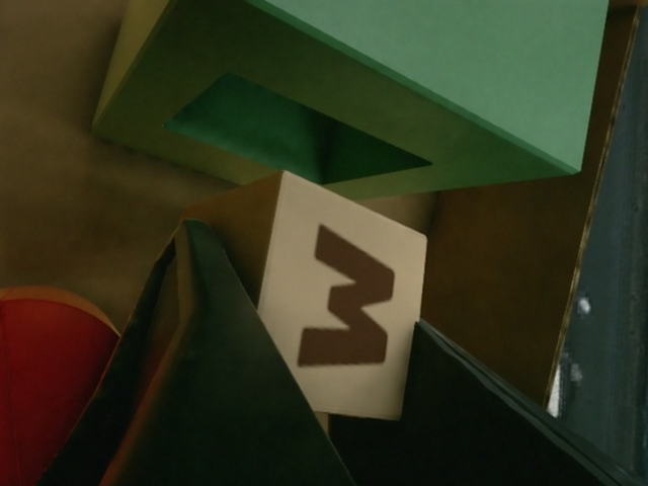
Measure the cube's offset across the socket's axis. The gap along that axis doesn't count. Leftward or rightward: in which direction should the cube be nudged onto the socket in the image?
Leftward
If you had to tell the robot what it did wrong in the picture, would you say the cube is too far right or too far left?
I'd say it's too far right.
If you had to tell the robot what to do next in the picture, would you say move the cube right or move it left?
I'd say move it left.
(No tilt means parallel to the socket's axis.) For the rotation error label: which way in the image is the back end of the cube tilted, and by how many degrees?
Right, 3°
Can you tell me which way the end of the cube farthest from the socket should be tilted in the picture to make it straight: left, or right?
Left
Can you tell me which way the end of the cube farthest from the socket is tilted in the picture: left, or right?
Right
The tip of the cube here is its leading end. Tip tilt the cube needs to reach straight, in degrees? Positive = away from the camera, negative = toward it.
-9°
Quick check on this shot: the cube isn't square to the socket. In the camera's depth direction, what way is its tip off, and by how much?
Away from the camera, 9°
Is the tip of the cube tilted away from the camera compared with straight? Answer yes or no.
yes
